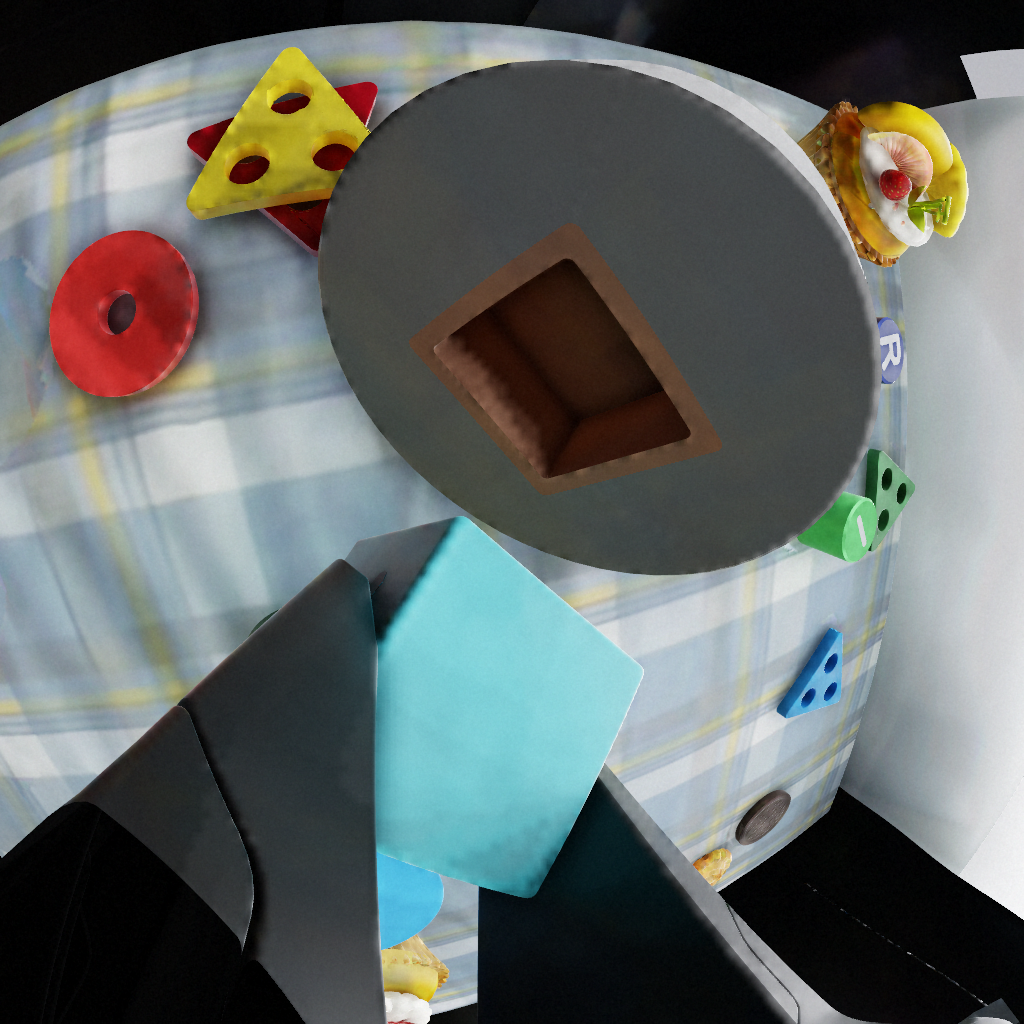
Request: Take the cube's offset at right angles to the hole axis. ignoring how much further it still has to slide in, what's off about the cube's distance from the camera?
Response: it's too far
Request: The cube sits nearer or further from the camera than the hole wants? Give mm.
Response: Further, 4.0 mm.
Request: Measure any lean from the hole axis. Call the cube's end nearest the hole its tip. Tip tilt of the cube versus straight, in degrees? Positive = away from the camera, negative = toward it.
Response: -7°
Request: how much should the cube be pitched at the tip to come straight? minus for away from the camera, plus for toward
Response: -7°
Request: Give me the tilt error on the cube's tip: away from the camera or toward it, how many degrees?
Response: Toward the camera, 7°
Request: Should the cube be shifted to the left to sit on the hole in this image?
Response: Yes
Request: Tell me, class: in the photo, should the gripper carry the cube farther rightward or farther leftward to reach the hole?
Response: It should carry it farther leftward.
